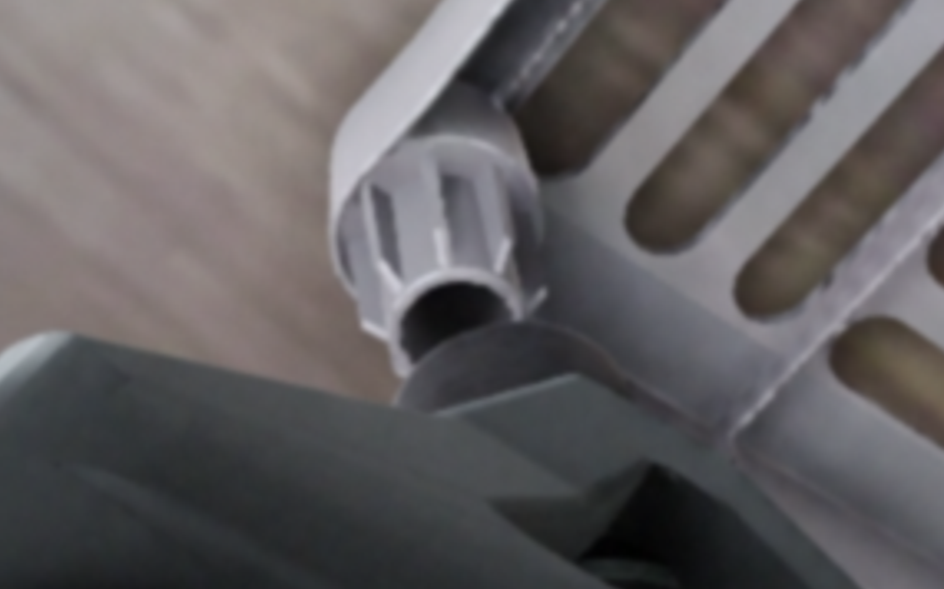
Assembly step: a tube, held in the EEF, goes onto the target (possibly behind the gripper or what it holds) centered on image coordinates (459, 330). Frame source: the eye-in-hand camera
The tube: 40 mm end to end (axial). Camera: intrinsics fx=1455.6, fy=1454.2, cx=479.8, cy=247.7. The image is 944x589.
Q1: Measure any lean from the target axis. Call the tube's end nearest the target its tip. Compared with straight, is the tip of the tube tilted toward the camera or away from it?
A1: The tip is tilted 5° away from the camera.
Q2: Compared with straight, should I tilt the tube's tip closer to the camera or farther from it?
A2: Closer to the camera.
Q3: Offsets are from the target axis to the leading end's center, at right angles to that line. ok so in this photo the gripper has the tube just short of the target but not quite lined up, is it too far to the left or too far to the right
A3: too far to the right
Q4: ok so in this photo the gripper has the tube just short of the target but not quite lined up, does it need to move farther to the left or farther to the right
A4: farther to the left
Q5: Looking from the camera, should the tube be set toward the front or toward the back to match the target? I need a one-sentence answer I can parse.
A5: It should be set toward the front.
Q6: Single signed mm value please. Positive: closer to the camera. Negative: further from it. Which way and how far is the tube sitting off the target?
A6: -1.3
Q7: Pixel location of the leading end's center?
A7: (509, 422)
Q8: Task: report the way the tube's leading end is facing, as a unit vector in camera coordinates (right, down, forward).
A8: [-0.11, -0.41, 0.91]
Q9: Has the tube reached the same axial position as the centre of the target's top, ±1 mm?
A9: no
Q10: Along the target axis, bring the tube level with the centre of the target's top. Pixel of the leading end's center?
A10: (488, 335)
